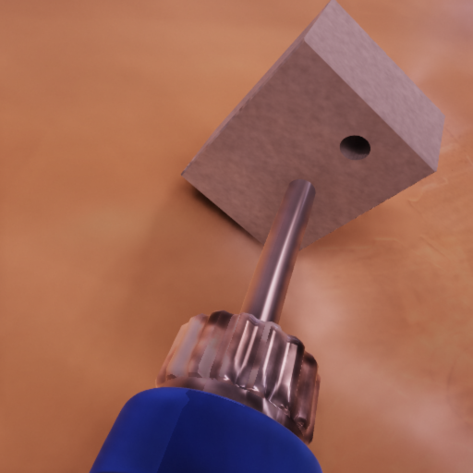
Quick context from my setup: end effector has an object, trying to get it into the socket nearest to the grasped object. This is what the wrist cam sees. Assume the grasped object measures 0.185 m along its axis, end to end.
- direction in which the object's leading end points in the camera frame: [0.28, -0.65, 0.70]
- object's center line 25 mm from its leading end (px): (282, 253)
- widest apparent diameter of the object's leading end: 29 px
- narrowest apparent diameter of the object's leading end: 23 px
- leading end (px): (301, 190)

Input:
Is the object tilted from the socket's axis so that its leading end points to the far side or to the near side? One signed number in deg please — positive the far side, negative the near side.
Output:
4

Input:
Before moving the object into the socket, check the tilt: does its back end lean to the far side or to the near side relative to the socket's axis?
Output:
near side

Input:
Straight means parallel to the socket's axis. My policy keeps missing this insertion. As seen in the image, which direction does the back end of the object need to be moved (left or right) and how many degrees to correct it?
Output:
Left, 5 degrees
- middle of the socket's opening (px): (354, 148)
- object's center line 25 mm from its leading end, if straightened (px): (271, 254)
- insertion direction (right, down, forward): [0.37, -0.67, 0.64]
